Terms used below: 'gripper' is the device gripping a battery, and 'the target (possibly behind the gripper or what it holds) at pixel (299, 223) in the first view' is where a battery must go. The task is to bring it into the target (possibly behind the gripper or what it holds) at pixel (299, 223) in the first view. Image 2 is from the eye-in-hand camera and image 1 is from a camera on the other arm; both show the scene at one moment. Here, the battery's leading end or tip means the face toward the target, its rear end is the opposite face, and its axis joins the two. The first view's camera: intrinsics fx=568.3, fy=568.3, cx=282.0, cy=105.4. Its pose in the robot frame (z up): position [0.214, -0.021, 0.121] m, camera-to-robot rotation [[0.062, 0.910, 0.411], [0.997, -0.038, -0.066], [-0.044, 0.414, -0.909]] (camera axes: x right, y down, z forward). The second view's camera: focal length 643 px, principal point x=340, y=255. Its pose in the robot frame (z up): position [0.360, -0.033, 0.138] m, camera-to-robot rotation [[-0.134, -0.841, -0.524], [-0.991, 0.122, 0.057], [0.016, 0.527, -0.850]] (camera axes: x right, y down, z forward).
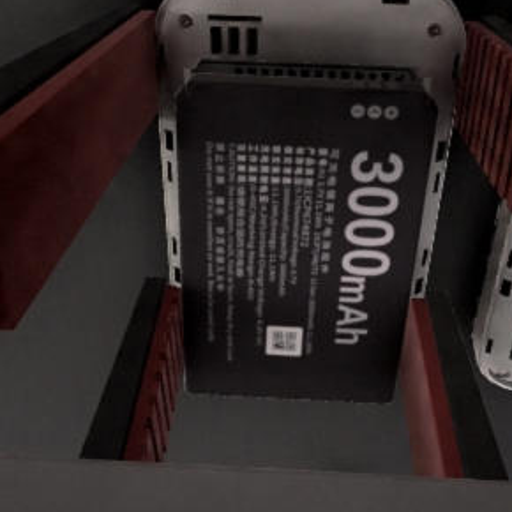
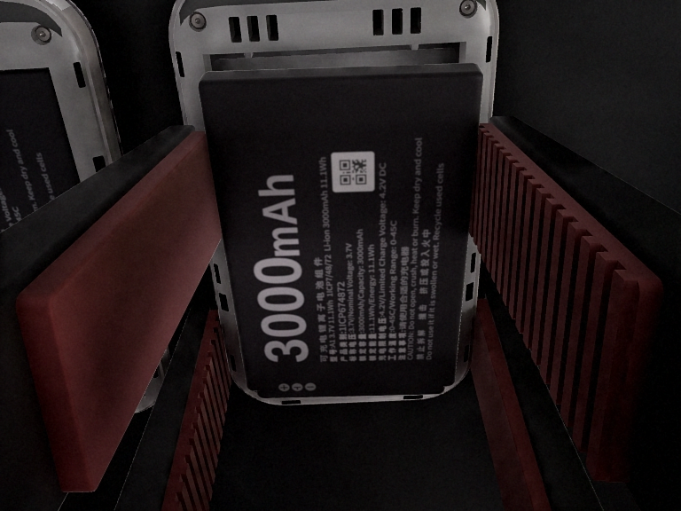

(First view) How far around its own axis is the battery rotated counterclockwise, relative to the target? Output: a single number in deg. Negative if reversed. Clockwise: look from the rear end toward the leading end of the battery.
-1
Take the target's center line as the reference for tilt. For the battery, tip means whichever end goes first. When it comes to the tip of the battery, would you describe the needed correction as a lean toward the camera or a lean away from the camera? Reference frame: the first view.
Toward
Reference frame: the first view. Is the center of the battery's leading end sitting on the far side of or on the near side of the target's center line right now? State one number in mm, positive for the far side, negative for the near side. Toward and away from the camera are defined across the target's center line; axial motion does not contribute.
0.0
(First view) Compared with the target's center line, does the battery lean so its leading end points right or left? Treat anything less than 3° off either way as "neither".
neither
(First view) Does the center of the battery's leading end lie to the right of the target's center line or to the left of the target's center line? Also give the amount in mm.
Left, 0.4 mm
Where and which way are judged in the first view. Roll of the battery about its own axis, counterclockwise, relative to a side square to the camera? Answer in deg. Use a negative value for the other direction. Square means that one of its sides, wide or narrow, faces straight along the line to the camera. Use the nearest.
-3
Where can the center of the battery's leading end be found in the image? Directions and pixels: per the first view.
x=297, y=244
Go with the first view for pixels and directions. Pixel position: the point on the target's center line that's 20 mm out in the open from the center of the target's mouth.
x=298, y=284
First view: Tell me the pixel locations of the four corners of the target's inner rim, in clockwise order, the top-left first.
x=181, y=54, x=434, y=64, x=392, y=355, x=196, y=344
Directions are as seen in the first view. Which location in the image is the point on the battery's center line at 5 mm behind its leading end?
x=297, y=258
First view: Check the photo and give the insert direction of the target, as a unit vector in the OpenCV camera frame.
[0.04, -0.41, 0.91]
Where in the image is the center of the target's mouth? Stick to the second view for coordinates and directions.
x=343, y=228
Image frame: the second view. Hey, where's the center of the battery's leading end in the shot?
x=346, y=246
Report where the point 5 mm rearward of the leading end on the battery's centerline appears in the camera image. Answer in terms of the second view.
x=346, y=259
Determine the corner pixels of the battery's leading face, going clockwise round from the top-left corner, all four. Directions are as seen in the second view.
x=202, y=69, x=478, y=60, x=450, y=374, x=250, y=379
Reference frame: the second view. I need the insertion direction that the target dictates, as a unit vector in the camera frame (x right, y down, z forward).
[-0.02, -0.53, 0.85]
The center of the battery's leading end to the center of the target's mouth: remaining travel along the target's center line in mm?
7.5 mm
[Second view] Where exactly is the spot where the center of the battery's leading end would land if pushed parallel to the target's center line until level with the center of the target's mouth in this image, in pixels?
x=345, y=228
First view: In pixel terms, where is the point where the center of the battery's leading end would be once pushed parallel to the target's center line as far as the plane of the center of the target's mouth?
x=298, y=223
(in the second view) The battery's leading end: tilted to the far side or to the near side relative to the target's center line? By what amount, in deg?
Near side, 2°
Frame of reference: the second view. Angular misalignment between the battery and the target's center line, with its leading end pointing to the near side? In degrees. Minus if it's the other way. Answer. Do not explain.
2
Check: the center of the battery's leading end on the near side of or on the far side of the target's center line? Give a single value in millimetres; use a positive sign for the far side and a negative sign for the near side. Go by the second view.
0.0
